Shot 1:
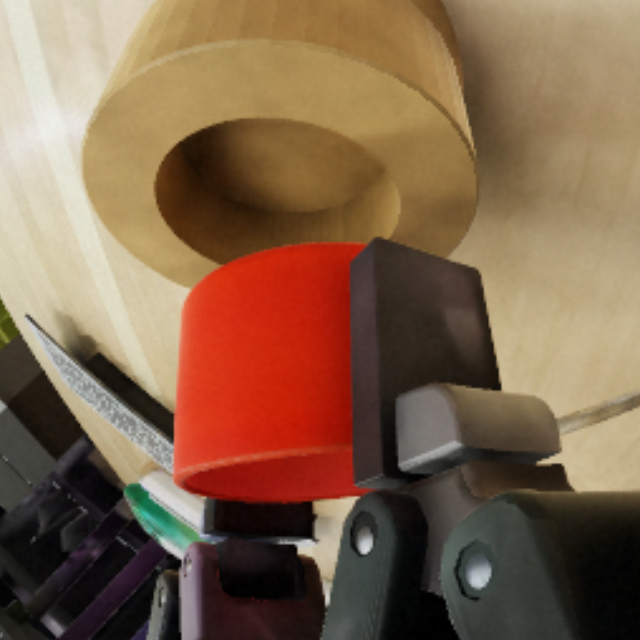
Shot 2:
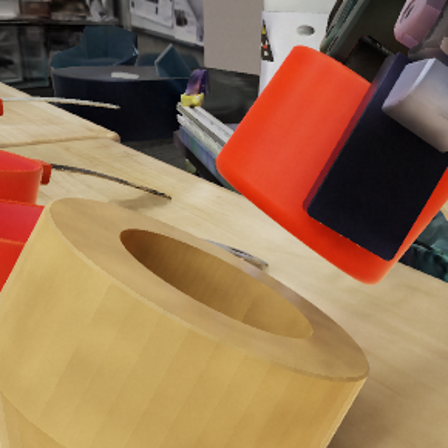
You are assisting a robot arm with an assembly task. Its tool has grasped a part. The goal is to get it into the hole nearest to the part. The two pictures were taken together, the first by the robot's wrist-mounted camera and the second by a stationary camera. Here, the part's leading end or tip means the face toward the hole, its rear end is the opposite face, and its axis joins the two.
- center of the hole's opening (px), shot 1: (275,210)
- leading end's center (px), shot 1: (312,304)
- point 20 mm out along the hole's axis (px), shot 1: (267,290)
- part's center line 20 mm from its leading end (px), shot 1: (322,400)
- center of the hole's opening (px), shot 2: (220,281)
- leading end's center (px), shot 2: (292,228)
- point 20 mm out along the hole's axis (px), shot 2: (258,211)
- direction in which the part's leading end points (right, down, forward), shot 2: [-0.61, 0.79, 0.03]
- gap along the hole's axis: 20.2 mm
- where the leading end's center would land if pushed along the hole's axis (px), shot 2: (254,297)
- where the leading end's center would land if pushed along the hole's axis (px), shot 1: (315,224)

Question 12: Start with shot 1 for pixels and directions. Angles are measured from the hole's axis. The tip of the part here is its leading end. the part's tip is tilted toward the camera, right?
yes

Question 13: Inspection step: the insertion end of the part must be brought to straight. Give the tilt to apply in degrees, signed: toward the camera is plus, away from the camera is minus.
-4°

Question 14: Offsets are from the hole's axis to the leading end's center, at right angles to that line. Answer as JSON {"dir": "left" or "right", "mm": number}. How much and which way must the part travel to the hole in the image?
{"dir": "left", "mm": 8.8}

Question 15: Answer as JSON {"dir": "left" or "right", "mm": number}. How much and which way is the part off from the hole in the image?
{"dir": "right", "mm": 8.8}

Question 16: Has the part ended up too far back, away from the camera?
Yes

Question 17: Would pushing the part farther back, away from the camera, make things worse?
Yes

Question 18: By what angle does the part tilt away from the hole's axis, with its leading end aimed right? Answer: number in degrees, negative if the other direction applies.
-8

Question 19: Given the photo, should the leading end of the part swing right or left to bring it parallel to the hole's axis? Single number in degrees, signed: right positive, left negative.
8
